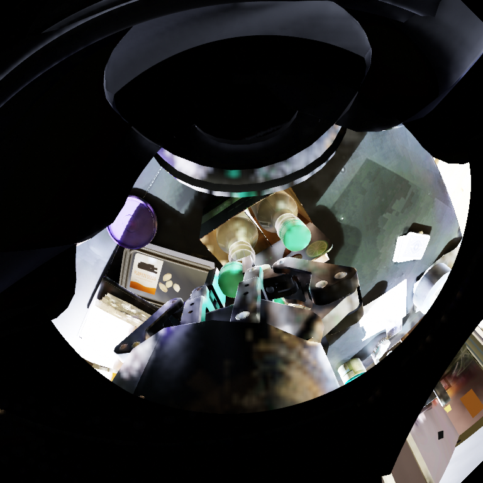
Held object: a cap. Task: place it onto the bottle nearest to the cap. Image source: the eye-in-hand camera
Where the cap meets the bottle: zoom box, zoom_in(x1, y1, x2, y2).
zoom_in(180, 230, 280, 330)
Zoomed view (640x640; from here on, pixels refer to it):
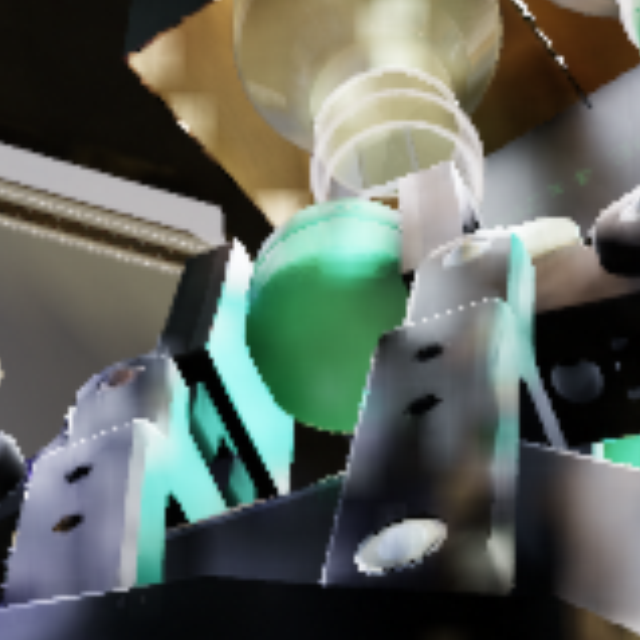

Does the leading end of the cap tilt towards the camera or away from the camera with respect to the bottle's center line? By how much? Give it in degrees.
away, 10.9°

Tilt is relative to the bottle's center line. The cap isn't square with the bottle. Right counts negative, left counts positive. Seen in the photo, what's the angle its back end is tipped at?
3.1°
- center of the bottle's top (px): [413, 238]
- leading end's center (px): [348, 287]
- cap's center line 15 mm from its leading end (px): [348, 337]
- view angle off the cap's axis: 24.1°
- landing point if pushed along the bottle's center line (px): [342, 248]
